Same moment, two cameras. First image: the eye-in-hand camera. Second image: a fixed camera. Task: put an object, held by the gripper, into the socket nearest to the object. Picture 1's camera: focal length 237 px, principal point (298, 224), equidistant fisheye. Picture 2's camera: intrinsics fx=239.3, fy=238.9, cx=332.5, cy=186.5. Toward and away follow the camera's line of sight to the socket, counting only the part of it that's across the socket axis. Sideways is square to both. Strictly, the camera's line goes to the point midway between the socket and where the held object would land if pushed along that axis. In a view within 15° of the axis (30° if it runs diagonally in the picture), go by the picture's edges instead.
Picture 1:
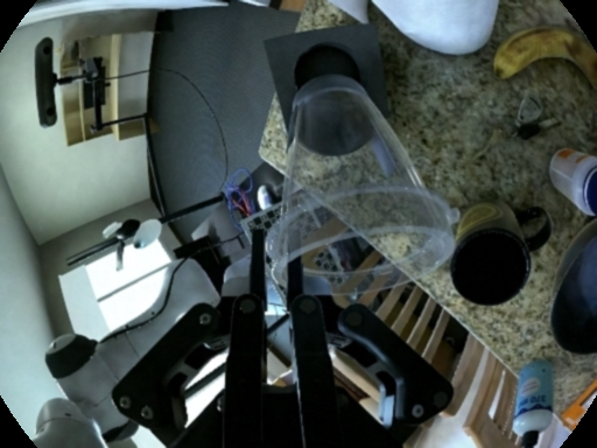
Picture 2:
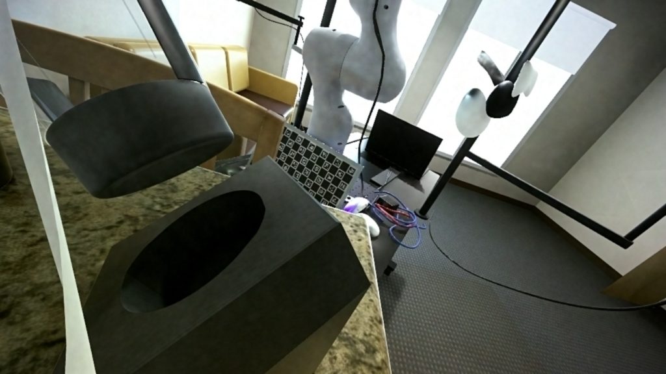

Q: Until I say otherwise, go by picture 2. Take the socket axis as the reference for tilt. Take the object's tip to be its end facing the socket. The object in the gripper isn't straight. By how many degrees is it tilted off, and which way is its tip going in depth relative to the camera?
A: 22°, tip toward the camera

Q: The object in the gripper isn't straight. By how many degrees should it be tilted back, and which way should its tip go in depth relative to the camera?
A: 22°, tip away from the camera

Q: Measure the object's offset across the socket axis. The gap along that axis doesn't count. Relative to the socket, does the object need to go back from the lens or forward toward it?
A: Forward toward the lens, 25.4 mm.

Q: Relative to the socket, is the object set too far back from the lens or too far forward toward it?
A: Too far back from the lens, 25.4 mm.

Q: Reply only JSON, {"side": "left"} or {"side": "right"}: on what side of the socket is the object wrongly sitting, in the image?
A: {"side": "right"}

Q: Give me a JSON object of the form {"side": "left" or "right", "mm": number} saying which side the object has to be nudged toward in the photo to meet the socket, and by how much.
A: {"side": "left", "mm": 16.0}

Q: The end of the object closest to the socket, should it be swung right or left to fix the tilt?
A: It should be swung right.

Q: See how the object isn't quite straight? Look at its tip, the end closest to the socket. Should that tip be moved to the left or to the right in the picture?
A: Right
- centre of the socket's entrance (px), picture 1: (331, 76)
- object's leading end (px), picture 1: (331, 107)
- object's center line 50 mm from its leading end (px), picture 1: (339, 139)
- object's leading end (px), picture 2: (175, 167)
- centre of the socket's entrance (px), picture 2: (196, 238)
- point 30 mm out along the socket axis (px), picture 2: (153, 195)
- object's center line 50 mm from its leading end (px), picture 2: (118, 82)
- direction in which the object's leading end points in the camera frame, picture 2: [0.47, 0.86, 0.18]
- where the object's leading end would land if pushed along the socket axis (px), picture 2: (209, 205)
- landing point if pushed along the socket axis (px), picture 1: (327, 103)

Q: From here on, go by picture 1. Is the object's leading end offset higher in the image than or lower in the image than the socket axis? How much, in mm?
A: lower, 29.9 mm

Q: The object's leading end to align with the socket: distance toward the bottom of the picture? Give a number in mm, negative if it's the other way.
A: -29.9
